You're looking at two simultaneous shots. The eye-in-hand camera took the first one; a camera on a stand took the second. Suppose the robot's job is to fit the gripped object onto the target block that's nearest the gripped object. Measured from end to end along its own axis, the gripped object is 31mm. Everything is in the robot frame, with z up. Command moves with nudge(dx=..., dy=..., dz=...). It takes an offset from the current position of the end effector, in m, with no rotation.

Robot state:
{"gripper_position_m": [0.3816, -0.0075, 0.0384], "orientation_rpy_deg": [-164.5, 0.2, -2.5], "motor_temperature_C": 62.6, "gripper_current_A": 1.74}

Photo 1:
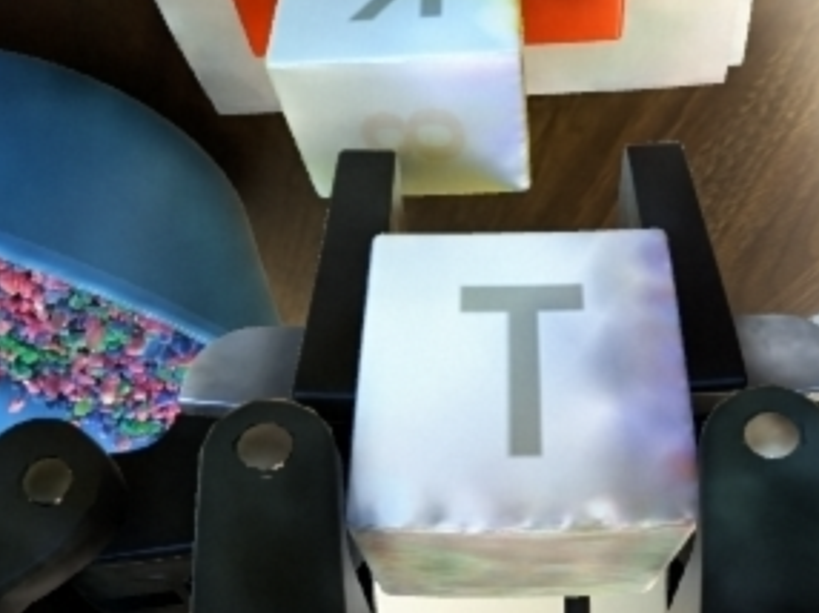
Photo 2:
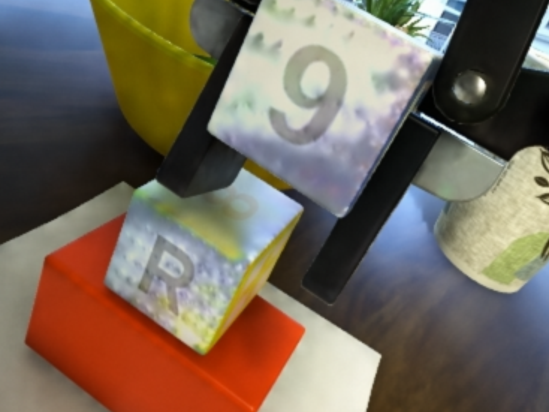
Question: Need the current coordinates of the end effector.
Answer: [0.3816, -0.0075, 0.0384]
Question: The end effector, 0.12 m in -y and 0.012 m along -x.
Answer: nudge(dx=-0.0120, dy=-0.1200, dz=0.0000)
